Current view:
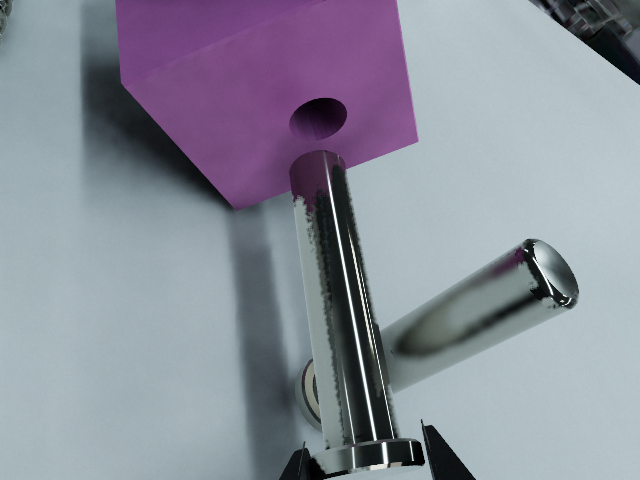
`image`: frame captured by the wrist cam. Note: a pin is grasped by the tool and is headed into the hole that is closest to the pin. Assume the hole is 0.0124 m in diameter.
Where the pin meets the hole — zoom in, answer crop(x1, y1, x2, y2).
crop(190, 60, 490, 360)
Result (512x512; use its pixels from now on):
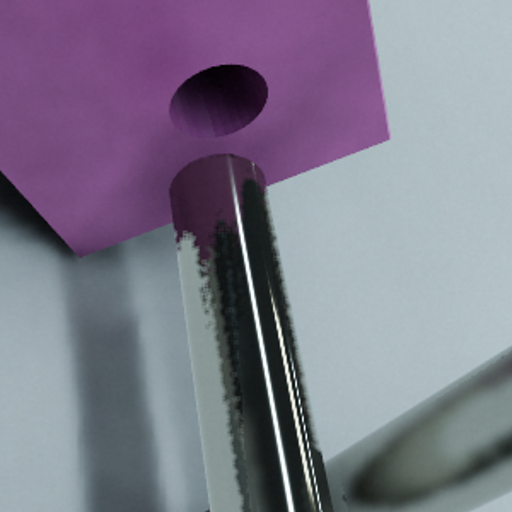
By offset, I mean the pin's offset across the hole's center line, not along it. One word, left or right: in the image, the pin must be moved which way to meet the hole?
right
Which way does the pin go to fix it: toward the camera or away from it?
Toward the camera, 3.9 mm.
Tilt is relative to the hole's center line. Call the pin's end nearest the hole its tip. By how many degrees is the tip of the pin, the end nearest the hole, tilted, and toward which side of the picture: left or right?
6° to the right
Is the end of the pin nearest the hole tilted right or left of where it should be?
right
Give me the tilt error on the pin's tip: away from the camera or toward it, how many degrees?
Away from the camera, 3°
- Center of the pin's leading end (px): [216, 181]
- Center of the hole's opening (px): [219, 103]
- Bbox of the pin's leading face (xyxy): [168, 148, 263, 210]
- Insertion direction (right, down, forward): [-0.24, -0.85, 0.47]
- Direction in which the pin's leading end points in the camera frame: [-0.13, -0.85, 0.51]
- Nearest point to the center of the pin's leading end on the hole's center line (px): [235, 153]
